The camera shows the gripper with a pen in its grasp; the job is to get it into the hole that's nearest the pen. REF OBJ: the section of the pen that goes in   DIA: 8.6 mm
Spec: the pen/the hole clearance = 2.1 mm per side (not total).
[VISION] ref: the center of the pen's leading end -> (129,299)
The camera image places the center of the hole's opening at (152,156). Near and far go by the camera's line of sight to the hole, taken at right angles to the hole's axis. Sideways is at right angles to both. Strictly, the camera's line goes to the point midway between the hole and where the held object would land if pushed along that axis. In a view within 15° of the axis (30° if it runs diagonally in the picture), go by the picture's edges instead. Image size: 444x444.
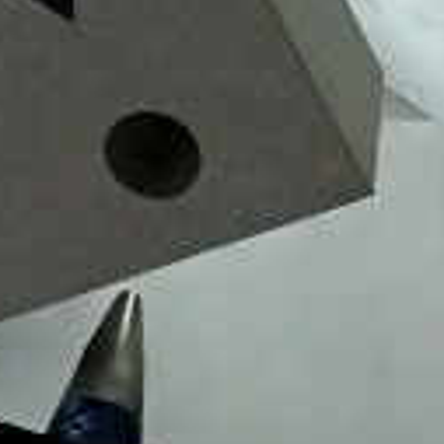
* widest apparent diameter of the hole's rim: 100 px
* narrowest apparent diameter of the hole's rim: 84 px
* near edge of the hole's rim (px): (169,116)
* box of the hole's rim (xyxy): [104, 111, 201, 199]
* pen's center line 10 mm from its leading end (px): (107,385)
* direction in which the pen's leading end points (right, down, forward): [0.15, -0.54, 0.82]
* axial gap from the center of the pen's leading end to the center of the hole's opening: 34.3 mm
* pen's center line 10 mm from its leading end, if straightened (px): (99,370)
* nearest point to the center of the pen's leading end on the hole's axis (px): (69,328)
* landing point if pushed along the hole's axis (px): (200,129)

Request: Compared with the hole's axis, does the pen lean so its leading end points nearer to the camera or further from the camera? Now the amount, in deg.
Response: 7° nearer

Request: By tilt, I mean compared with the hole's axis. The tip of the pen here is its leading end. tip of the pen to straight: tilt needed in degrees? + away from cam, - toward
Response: +7°

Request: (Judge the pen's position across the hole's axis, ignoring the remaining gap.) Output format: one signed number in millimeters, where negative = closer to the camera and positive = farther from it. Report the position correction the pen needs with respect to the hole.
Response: 6.6

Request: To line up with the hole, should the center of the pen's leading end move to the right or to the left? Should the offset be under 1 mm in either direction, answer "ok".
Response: left

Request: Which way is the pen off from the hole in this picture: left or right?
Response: right
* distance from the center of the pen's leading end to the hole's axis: 7.8 mm
